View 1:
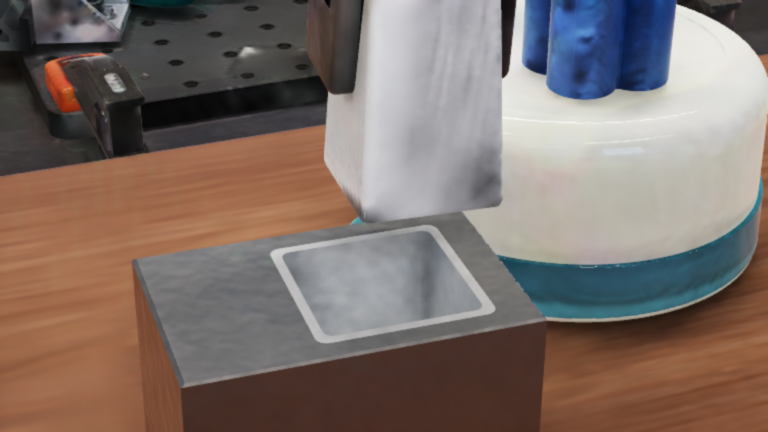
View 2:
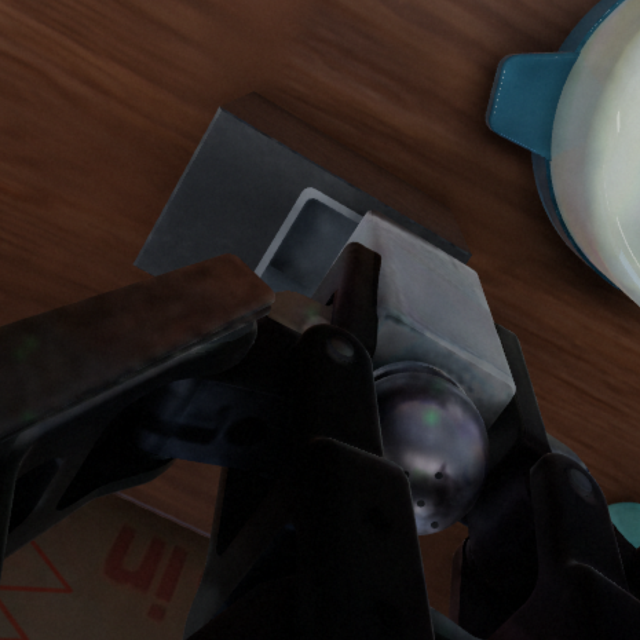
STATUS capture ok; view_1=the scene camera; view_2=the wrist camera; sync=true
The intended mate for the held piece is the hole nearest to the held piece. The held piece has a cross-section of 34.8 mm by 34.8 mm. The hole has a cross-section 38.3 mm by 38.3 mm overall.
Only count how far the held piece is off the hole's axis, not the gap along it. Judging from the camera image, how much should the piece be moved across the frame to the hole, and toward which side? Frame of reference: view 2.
16.1 mm toward the left
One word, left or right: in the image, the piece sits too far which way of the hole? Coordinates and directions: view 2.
right
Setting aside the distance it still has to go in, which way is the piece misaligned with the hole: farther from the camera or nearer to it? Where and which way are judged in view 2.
Nearer
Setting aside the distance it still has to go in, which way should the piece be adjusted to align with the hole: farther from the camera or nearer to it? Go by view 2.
Farther
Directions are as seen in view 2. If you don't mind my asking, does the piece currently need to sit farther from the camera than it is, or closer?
farther
